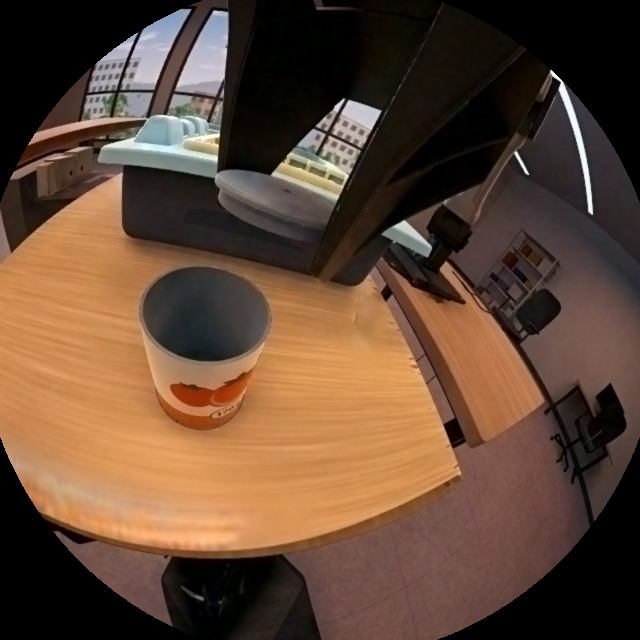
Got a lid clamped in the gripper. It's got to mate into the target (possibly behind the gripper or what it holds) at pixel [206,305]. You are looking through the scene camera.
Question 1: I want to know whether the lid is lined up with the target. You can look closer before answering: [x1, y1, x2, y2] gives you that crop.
[110, 120, 400, 410]
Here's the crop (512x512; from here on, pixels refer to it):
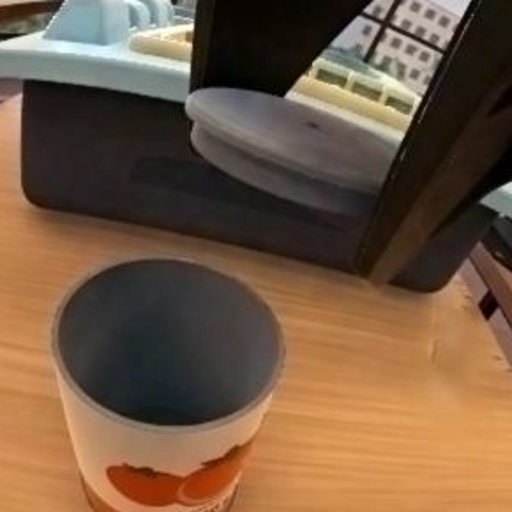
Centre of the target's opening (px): (170, 327)
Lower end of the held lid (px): (299, 161)
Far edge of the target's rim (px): (193, 262)
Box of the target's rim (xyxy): [56, 258, 279, 426]
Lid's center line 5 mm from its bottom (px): (309, 137)
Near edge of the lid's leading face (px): (298, 204)
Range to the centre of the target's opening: 7.8 cm
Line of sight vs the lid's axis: 73.7°
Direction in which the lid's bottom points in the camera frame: [-0.42, 0.69, 0.59]
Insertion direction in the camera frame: [-0.42, 0.67, 0.61]
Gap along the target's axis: 29 mm
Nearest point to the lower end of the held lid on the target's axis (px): (199, 178)
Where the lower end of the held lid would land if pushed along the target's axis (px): (255, 281)

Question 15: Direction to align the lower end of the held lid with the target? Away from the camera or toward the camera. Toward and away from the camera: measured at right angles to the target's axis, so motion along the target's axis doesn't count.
Toward

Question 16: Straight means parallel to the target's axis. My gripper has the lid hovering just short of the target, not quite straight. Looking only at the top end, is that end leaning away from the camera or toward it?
Away from the camera.

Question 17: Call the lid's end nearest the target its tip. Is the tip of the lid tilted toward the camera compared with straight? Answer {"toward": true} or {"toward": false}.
{"toward": true}

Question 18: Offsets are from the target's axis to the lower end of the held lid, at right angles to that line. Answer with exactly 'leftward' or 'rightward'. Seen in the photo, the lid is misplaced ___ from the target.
rightward

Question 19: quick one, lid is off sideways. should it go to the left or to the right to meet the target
to the left
